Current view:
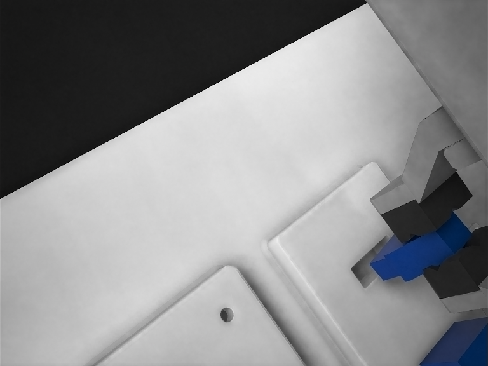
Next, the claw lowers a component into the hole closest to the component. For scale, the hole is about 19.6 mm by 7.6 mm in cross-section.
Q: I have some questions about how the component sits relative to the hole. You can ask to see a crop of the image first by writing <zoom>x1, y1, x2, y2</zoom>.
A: <zoom>310, 170, 470, 330</zoom>
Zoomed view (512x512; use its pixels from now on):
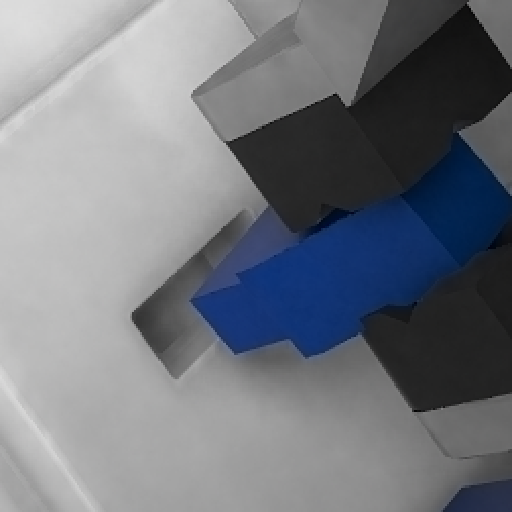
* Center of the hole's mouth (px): (213, 291)
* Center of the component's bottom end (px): (262, 266)
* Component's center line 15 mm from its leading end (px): (369, 228)
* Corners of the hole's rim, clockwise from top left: (129, 315), (247, 206), (291, 268), (176, 381)
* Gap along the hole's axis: 6.3 mm
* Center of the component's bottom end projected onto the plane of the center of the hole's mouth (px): (221, 280)
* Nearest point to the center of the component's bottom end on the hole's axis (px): (253, 277)
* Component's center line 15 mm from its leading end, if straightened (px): (370, 229)

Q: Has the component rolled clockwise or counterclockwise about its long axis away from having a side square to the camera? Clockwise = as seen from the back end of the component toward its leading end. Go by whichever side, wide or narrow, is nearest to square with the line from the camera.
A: Counterclockwise

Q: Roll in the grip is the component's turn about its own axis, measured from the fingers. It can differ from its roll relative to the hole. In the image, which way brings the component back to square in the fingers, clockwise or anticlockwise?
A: clockwise

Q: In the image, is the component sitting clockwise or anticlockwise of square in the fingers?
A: anticlockwise

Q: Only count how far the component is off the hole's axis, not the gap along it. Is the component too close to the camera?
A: No.

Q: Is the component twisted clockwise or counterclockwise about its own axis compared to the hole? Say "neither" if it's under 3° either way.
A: Counterclockwise

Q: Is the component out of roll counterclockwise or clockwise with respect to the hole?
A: Counterclockwise
